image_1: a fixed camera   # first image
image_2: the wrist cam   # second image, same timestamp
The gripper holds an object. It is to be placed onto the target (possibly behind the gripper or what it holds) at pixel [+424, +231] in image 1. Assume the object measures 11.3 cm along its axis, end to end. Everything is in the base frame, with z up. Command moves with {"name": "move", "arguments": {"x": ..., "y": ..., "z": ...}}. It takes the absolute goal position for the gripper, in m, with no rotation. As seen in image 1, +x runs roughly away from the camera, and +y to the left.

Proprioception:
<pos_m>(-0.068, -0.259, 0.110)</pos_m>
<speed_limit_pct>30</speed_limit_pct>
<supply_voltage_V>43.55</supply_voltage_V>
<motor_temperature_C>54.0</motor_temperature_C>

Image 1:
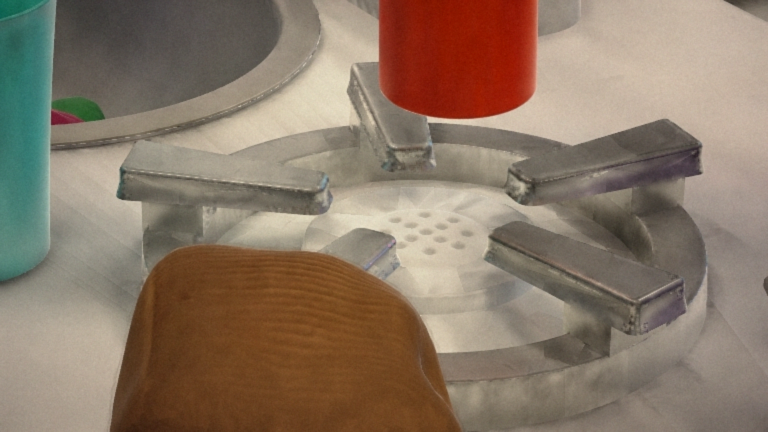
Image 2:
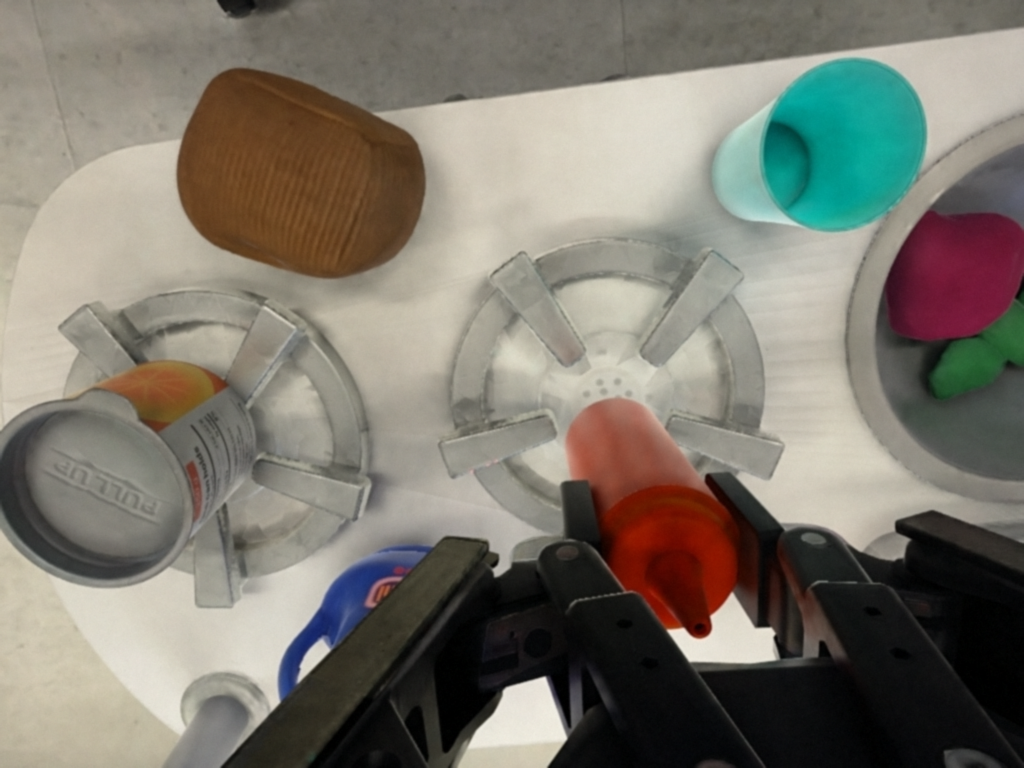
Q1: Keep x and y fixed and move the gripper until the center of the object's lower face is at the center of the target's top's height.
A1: {"name": "move", "arguments": {"x": -0.068, "y": -0.259, "z": 0.074}}

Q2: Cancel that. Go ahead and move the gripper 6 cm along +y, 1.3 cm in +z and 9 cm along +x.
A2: {"name": "move", "arguments": {"x": 0.022, "y": -0.199, "z": 0.123}}
